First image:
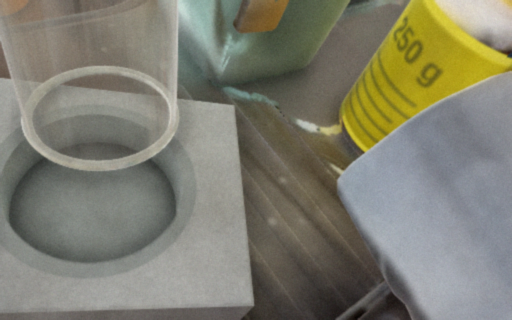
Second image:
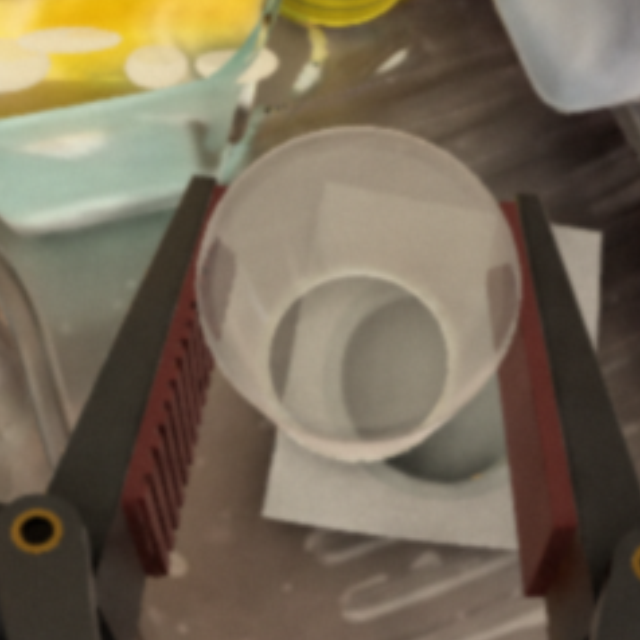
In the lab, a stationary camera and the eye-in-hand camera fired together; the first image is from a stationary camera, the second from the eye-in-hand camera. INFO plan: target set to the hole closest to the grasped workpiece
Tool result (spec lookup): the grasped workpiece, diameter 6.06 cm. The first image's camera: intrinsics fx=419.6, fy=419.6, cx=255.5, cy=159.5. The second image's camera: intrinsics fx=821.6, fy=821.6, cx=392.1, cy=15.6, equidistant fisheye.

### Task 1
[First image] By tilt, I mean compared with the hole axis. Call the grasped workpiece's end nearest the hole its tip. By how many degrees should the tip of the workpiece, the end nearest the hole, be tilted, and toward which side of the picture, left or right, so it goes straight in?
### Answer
5° to the left
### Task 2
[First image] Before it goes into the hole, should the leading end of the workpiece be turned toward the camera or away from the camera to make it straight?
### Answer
away
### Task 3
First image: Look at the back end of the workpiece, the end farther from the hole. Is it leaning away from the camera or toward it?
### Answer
Away
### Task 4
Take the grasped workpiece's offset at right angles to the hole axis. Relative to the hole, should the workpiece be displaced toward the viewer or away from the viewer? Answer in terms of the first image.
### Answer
Toward the viewer
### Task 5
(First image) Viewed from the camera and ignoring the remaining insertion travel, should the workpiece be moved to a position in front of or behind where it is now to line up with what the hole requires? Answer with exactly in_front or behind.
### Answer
in_front
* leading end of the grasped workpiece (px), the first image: (104, 116)
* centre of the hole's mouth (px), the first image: (97, 180)
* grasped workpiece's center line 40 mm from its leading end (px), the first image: (94, 31)
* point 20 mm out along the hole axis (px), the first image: (96, 151)
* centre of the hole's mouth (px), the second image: (447, 379)
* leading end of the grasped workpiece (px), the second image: (358, 361)
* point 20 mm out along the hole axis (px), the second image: (464, 367)
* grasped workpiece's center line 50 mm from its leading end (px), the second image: (358, 340)
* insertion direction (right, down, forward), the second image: [-0.17, 0.56, 0.81]
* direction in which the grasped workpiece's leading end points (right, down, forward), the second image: [-0.04, 0.50, 0.87]
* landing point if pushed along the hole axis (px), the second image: (356, 364)
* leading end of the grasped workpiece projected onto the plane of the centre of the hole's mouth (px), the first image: (104, 123)
